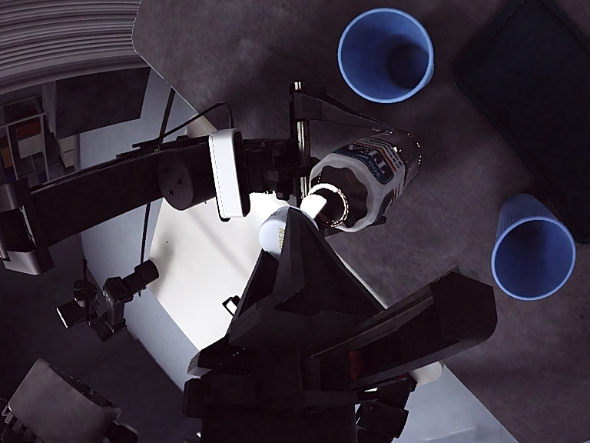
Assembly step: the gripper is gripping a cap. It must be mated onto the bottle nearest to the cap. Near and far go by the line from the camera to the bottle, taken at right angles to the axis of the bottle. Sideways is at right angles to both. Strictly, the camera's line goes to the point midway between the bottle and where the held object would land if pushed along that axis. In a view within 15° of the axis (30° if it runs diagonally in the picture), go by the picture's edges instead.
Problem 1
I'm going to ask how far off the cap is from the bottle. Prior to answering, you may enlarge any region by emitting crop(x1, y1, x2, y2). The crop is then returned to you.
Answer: crop(250, 170, 370, 290)
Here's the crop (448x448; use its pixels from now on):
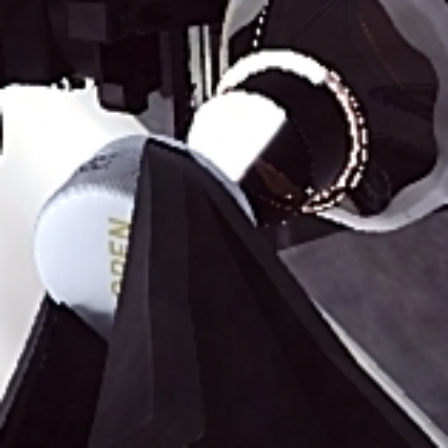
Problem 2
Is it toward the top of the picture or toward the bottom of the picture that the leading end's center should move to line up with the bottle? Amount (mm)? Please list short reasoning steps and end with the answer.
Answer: Leading end at x=166, y=222, bottle at x=247, y=160
Gap along the axis ≈ 25.2 mm
Pushed straight on, it lands at x=249, y=162
Its miss has a component of 2.5 px toward the bottom of the picture
Scale that way ≈ 5.97 px/mm
Offset = 2.5 / 5.97 = 0.4 mm
Answer: Up, 0.4 mm
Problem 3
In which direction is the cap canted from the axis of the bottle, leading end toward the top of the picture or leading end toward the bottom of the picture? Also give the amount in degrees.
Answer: Up, 10°
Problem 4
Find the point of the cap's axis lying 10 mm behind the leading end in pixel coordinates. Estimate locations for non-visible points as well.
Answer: x=137, y=258
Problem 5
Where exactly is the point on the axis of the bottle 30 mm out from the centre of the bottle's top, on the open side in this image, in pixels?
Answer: x=147, y=232
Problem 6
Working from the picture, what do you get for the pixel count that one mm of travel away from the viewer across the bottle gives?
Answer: 4.7
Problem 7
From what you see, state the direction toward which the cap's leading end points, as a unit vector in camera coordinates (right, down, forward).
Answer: [0.42, -0.50, 0.76]
